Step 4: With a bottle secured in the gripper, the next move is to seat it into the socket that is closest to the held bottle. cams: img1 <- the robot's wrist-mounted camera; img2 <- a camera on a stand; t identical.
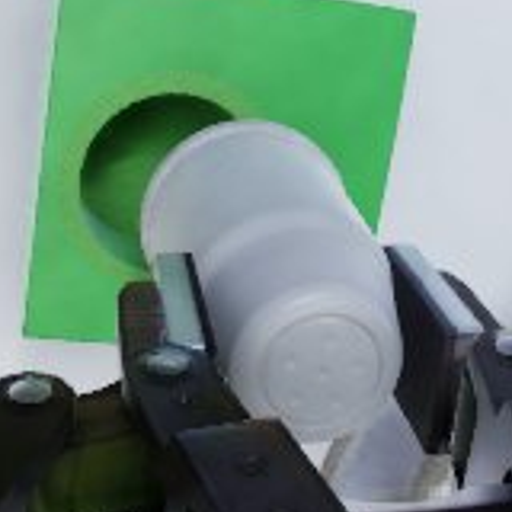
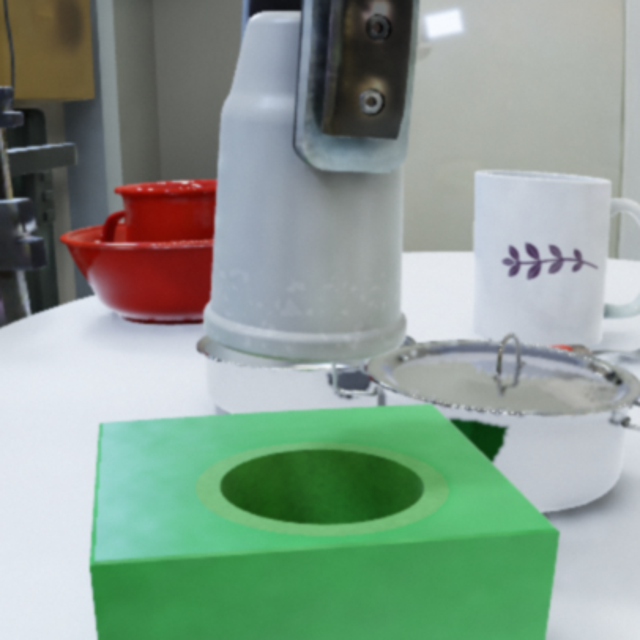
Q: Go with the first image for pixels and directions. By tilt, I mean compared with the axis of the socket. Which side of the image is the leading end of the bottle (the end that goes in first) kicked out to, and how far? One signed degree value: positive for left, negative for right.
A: -5°

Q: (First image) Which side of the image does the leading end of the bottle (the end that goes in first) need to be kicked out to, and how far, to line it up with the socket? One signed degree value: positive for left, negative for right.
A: 5°

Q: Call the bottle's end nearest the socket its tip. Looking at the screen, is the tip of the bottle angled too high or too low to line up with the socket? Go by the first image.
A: Too high

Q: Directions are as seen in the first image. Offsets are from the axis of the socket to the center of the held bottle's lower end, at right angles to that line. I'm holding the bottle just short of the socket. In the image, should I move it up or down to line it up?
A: down

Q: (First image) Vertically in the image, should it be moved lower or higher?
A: Lower

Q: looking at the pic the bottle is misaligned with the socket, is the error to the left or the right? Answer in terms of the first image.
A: to the right

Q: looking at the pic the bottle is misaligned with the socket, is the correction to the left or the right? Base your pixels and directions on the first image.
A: to the left
